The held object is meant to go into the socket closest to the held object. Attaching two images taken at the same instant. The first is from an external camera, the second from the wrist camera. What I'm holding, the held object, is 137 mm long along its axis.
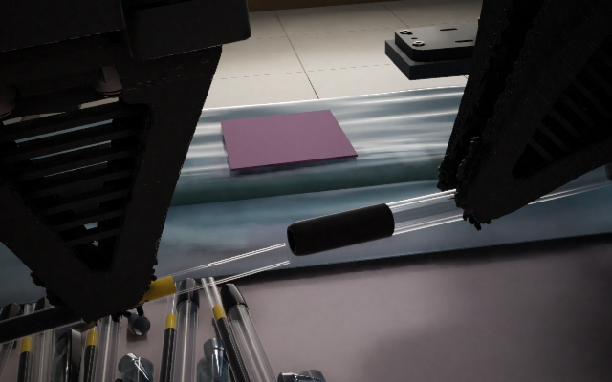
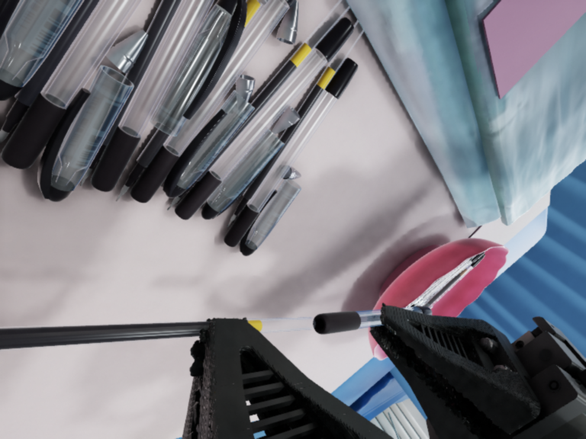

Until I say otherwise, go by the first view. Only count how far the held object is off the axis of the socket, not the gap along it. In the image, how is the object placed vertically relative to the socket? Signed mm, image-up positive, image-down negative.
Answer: -2.9 mm
